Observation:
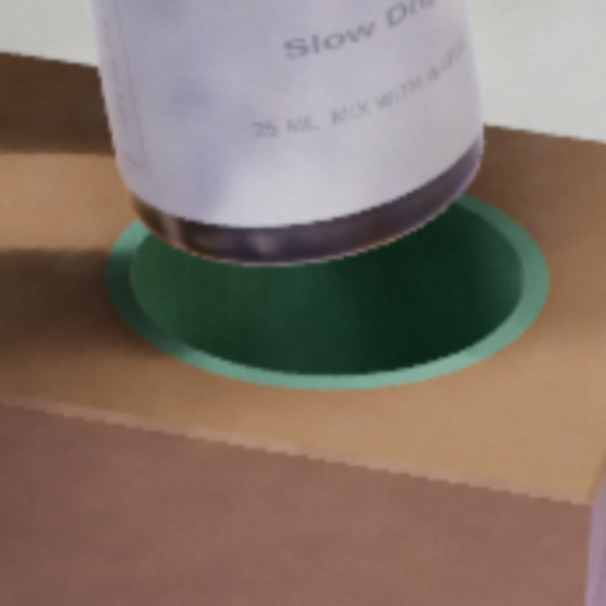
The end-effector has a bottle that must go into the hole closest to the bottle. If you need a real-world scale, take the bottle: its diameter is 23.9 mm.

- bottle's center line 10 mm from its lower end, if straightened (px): (309, 44)
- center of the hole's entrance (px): (327, 273)
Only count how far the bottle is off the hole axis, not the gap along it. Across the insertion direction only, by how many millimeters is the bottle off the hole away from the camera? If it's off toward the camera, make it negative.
-3.0 mm
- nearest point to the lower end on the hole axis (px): (329, 161)
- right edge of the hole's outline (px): (524, 275)
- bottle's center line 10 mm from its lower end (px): (285, 46)
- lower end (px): (307, 183)
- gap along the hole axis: 8.4 mm
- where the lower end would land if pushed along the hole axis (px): (306, 295)
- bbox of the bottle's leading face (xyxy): [132, 96, 485, 275]
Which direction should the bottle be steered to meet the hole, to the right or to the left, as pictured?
It should be steered to the right.
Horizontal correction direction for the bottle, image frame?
right
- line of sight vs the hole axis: 60 deg
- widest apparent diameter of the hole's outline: 393 px
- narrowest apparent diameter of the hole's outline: 197 px
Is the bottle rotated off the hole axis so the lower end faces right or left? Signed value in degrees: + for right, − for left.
9
